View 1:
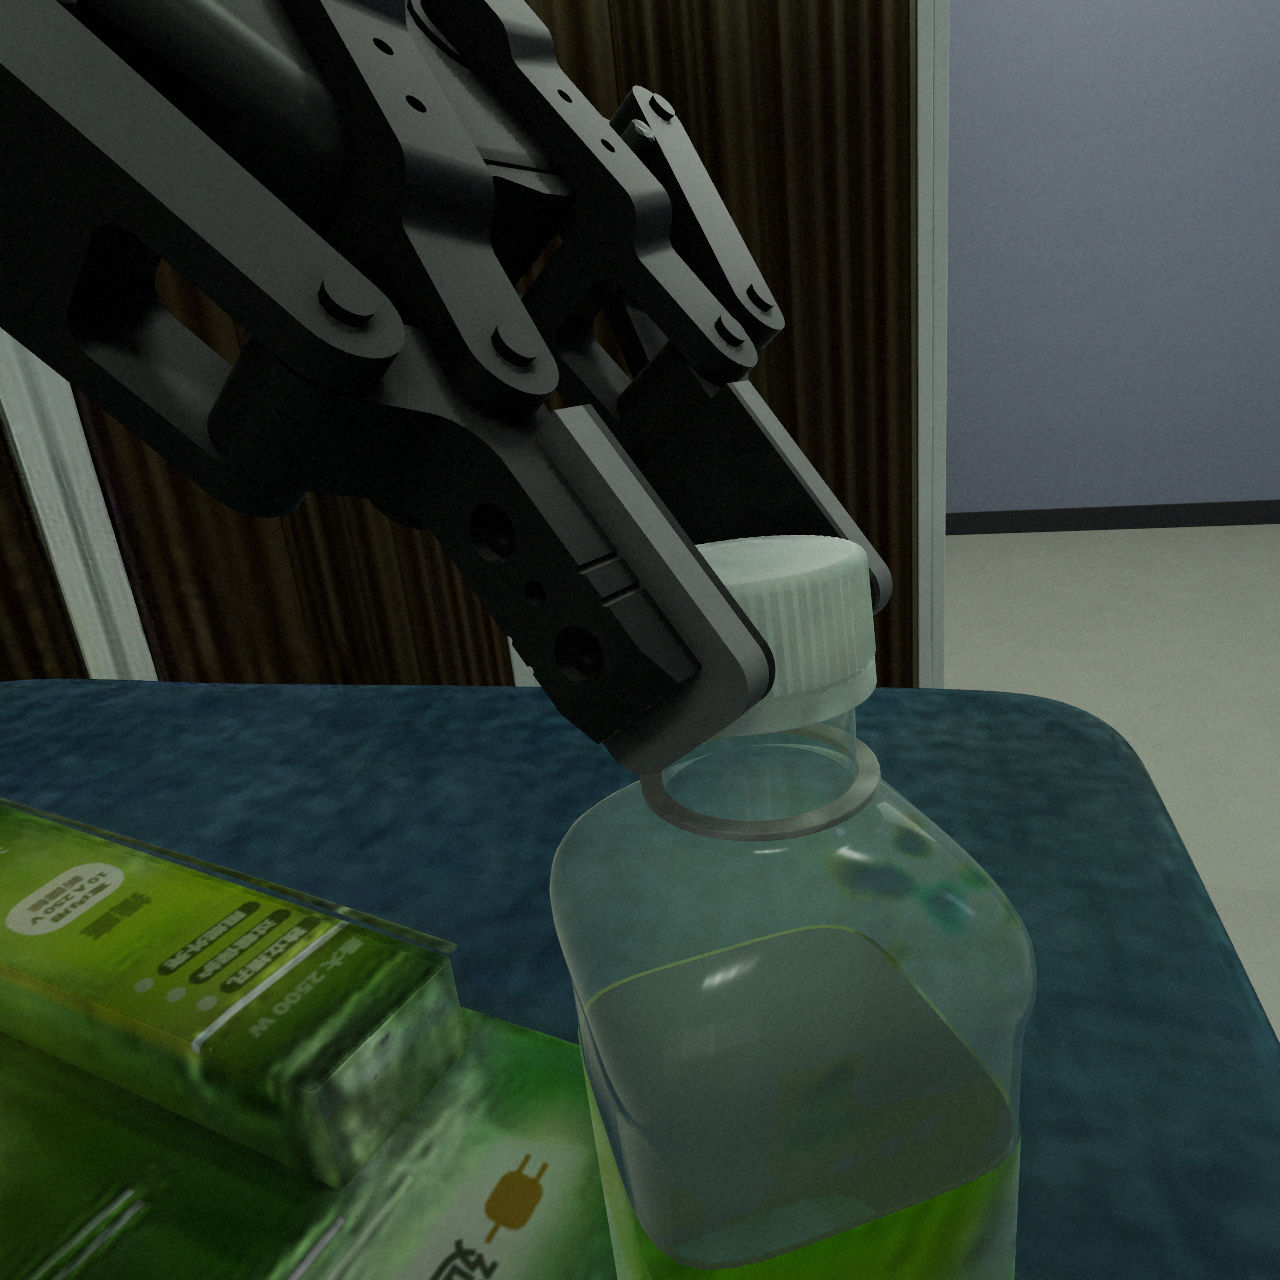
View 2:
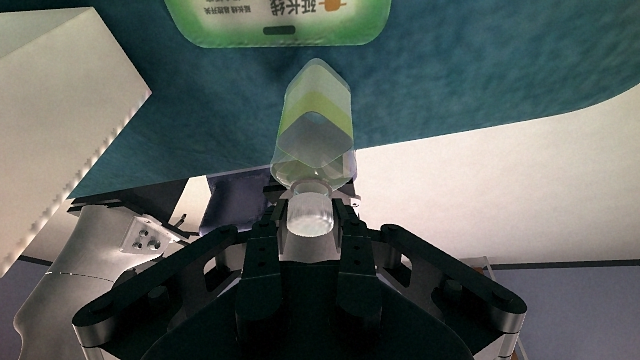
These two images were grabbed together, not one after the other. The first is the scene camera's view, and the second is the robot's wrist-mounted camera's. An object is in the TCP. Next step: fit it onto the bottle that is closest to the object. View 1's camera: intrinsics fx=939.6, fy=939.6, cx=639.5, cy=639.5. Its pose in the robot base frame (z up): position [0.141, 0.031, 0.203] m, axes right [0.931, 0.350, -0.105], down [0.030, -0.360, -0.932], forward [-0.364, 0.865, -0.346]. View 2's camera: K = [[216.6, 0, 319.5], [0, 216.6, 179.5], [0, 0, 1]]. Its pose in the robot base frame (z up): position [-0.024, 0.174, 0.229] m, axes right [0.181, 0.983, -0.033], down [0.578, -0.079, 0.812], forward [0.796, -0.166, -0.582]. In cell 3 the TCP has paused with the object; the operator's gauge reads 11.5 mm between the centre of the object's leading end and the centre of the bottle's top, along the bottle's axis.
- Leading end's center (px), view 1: (750, 690)
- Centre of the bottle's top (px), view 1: (758, 768)
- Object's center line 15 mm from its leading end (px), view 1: (738, 578)
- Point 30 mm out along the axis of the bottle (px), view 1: (743, 553)
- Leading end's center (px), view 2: (310, 205)
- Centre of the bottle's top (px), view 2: (311, 191)
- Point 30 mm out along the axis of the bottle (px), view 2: (308, 229)
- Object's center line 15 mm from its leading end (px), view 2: (310, 223)
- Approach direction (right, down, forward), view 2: [0.03, -0.81, 0.58]
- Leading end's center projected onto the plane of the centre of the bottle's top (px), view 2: (311, 191)
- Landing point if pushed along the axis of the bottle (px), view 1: (756, 768)
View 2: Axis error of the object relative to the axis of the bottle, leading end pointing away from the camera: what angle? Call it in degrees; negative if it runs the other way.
4
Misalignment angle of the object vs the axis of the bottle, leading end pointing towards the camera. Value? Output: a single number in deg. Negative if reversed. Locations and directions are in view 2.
-4
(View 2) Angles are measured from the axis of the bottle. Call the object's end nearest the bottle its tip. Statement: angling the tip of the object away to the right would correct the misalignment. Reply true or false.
true
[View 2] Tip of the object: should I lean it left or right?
Right.
